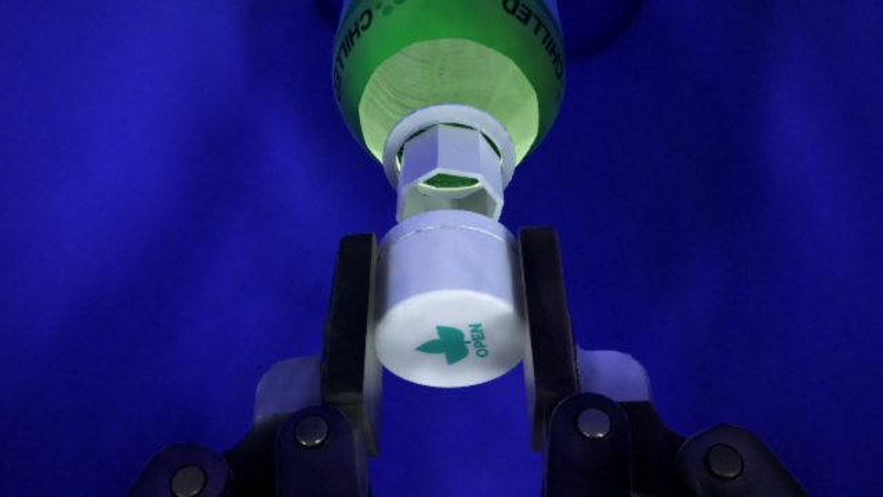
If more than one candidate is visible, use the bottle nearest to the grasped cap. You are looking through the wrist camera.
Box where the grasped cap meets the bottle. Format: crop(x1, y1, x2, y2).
crop(240, 80, 620, 460)
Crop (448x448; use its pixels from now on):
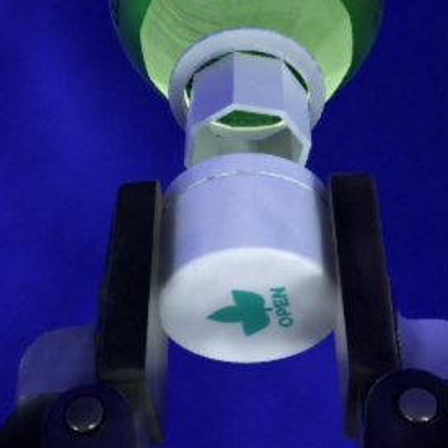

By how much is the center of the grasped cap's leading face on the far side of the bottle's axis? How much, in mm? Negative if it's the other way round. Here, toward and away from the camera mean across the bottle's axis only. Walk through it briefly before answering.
Leading end at (246, 214), bottle at (247, 154)
Gap along the axis ≈ 21.2 mm
Pushed straight on, it lands at (245, 136)
Its miss has a component of 18.0 px nearer to the camera
Scale that way ≈ 4.12 px/mm
Offset = 18.0 / 4.12 = 4.4 mm
Final answer: -4.4

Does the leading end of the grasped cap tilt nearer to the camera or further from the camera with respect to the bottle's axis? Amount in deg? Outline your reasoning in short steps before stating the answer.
If it were straight, the grasped cap would be seen about 43° from end-on
It's seen about 48° from end-on
Its tail end leans 48 - 43 = 5° further from the camera, so its leading end points nearer to the camera
Final answer: nearer, 5 deg

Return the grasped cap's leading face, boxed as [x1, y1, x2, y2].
[159, 150, 332, 269]

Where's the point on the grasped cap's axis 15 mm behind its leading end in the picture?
(248, 283)

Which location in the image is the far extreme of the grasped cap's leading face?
(246, 269)

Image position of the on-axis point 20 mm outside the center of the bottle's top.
(248, 227)

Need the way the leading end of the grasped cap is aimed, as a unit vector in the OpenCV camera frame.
[-0.02, -0.73, 0.69]

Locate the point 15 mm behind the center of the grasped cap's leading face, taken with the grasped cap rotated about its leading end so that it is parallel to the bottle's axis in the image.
(246, 278)

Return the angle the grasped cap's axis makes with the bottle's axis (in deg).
5 deg
